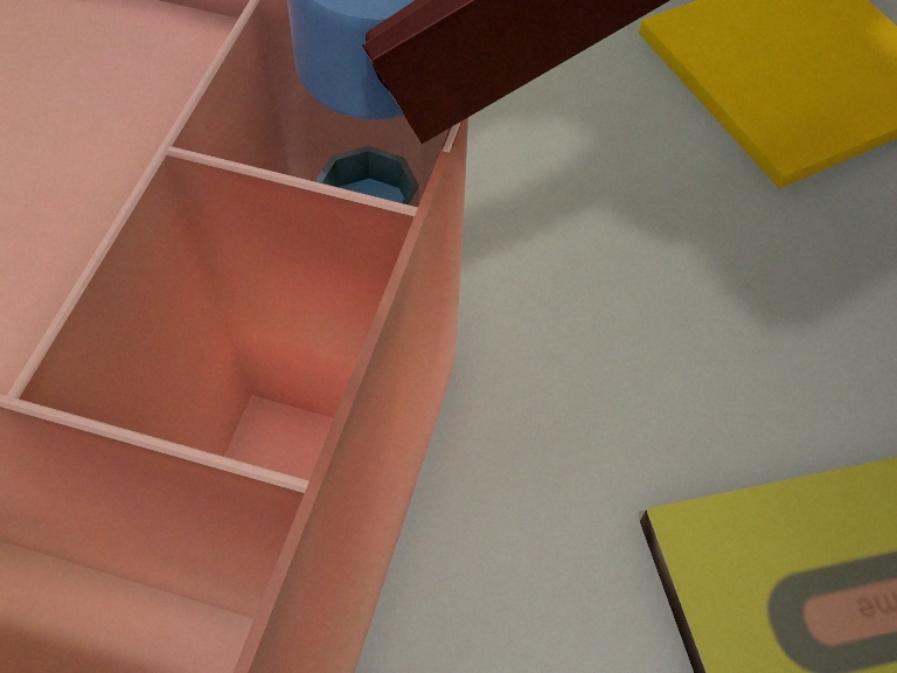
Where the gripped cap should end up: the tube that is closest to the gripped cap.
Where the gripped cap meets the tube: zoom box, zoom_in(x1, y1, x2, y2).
zoom_in(180, 0, 540, 360)
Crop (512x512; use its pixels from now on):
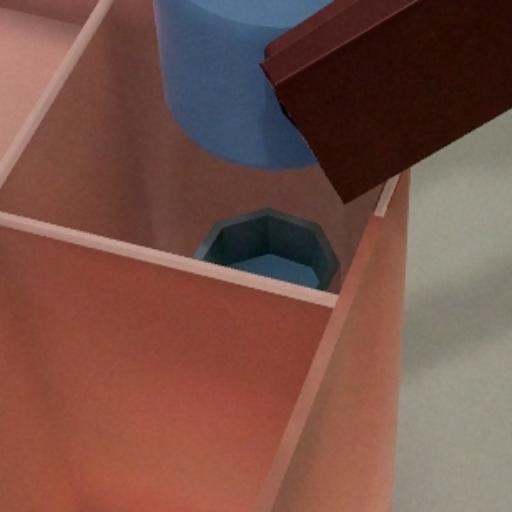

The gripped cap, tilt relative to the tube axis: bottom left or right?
left

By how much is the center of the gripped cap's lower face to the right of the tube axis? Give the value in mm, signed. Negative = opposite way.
1.8

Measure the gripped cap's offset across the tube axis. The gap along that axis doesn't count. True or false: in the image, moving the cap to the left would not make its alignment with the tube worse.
True

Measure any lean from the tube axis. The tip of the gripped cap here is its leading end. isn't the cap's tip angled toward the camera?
yes

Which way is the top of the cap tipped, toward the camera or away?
away
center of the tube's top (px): (265, 262)
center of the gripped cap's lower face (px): (271, 102)
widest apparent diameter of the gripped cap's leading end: 209 px
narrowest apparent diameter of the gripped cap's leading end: 139 px
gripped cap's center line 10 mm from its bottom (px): (273, 34)
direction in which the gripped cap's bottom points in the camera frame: [-0.09, 0.56, 0.82]

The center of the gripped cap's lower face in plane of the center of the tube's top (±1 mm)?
no
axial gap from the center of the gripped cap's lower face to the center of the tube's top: 28.8 mm
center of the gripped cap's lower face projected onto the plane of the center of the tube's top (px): (278, 258)
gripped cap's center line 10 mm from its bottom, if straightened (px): (268, 36)
